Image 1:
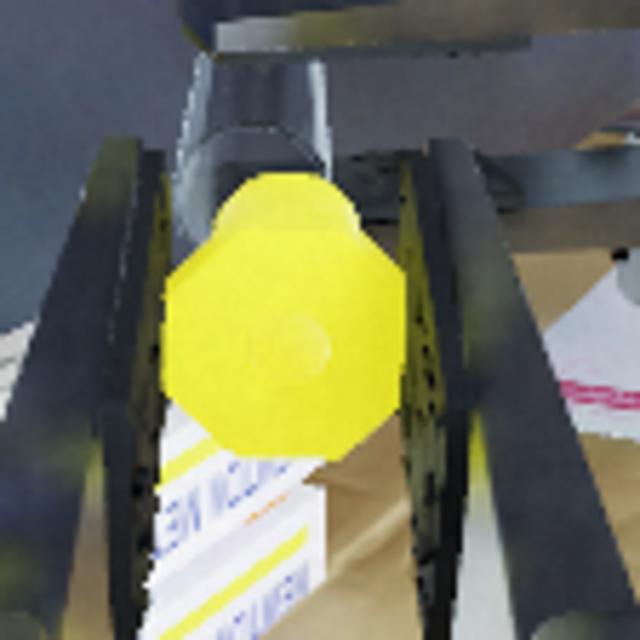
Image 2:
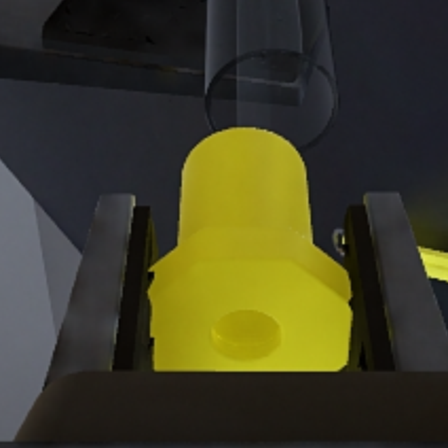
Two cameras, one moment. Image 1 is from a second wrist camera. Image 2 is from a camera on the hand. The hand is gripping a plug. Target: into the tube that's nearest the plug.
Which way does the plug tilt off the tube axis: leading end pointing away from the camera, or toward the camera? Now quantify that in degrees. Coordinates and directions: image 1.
toward, 1°
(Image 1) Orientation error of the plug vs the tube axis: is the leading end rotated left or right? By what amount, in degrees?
0°
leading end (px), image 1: [287, 241]
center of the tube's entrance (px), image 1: [251, 199]
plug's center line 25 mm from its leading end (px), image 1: [288, 335]
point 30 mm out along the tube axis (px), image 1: [246, 294]
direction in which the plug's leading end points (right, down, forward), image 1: [0.06, -0.20, 0.98]
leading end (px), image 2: [243, 175]
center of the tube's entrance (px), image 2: [271, 107]
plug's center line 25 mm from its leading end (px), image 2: [246, 313]
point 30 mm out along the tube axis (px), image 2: [280, 256]
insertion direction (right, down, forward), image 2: [0.01, -0.63, 0.78]
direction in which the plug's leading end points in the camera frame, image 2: [0.02, -0.62, 0.78]
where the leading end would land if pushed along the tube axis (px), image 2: [242, 108]
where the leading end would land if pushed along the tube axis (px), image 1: [287, 198]
